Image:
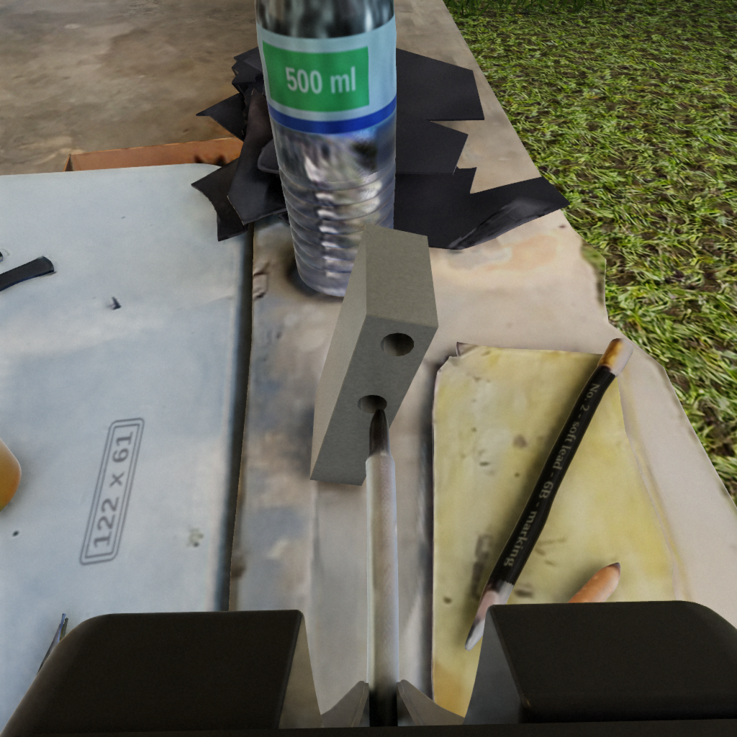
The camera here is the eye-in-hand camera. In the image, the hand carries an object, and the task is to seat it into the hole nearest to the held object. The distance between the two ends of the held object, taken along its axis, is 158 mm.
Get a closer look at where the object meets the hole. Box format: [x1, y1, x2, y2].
[310, 380, 440, 510]
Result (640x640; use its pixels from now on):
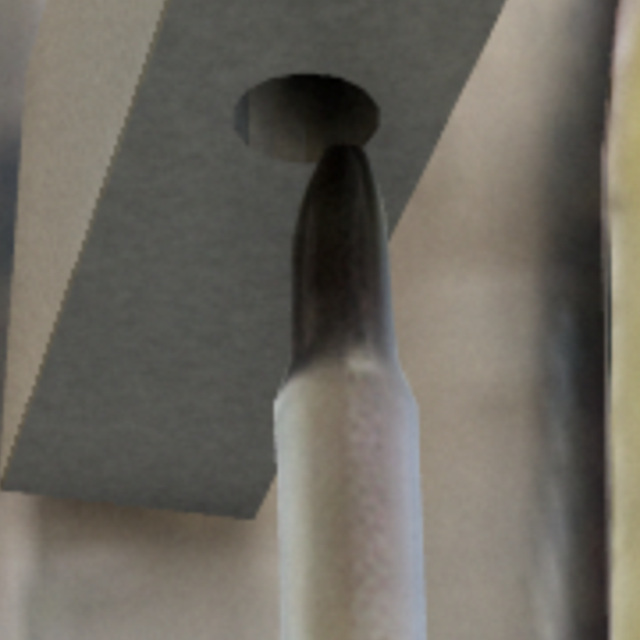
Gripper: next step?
Tilt the object's tail end 4 degrees away from the camera, pivoting on its leading end. Shift the object 3 mm left and 2 mm toward the camera. Then guide it straight in.
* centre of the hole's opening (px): x=305, y=119
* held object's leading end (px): x=344, y=154
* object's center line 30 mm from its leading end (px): x=345, y=492
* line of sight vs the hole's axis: 53 degrees
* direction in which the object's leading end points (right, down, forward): [0.01, -0.71, 0.70]
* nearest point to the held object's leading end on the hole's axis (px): x=305, y=138
